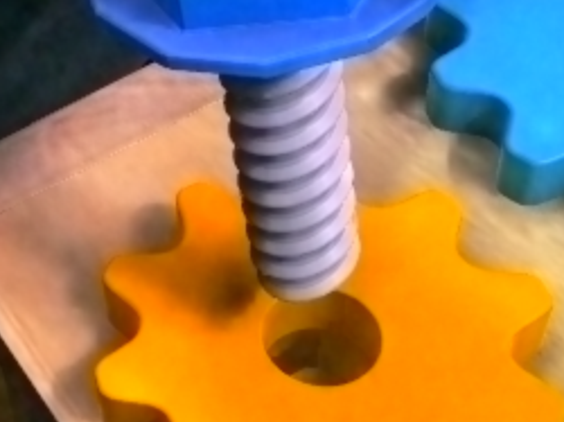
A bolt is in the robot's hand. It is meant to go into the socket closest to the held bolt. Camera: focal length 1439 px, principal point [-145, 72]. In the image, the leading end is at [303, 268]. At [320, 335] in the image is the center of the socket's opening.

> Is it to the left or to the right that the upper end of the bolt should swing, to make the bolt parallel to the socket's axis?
Right

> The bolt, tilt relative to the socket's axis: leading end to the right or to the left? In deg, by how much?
Right, 6°

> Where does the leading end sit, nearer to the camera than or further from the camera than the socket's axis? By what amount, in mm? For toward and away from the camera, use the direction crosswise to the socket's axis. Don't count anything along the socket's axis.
Further, 1 mm

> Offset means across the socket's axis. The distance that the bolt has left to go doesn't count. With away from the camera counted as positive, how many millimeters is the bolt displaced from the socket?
1 mm

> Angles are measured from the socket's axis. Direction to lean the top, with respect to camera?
Toward the camera.

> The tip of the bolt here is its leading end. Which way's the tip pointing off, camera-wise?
Toward the camera.

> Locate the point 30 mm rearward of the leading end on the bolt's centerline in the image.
[277, 81]

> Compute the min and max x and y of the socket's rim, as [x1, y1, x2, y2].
[262, 287, 380, 385]

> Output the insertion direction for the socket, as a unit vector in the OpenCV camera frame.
[0.19, 0.67, 0.71]

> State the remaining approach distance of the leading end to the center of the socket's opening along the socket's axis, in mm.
12 mm

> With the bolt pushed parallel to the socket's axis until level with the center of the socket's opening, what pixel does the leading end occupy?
[300, 328]

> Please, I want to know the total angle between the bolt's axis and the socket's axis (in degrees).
7°
